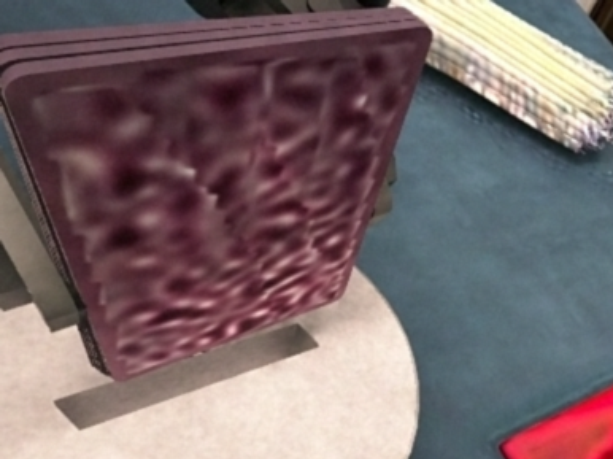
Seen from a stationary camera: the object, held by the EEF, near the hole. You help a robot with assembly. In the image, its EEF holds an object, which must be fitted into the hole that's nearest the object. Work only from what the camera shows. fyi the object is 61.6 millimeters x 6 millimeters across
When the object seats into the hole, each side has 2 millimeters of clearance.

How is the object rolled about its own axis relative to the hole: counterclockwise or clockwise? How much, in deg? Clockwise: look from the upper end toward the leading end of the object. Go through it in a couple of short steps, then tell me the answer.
Across its leading end, its midline runs from (103, 377) to (330, 295)
Matched to the hole, that would run from (100, 374) to (332, 298)
So it's rolled about 2° counterclockwise
Answer: counterclockwise, 2°

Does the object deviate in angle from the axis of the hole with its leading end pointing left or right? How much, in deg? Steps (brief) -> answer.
Leading end at (228, 332)
50 mm back along its center line: (235, 215)
If it were straight, that would be at (236, 195)
The difference has a component of 1.4 px left
At about 5.77 px/mm, that's 1.4 / 5.77 = 0.2 mm
Its upper end leans asin(0.2 / 50) = 0° that way
Answer: 0°

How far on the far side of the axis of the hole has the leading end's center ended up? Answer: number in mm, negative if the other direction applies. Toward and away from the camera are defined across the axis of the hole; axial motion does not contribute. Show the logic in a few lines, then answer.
Leading end at (228, 332), hole at (200, 370)
Gap along the axis ≈ 15.8 mm
Pushed straight in, it lands at (226, 362)
Its miss has a component of 9.5 px to the far side
Scale that way ≈ 3.19 px/mm
Offset = 9.5 / 3.19 = 3.0 mm
Answer: 3.0

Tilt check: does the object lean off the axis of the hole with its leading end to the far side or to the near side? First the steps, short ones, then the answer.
Leading end at (228, 332)
50 mm back along its center line: (235, 215)
If it were straight, that would be at (236, 195)
The difference has a component of 18.8 px to the near side
At about 3.99 px/mm, that's 18.8 / 3.99 = 4.7 mm
Its upper end leans asin(4.7 / 50) = 5° that way, so its leading end points to the far side
Answer: far side
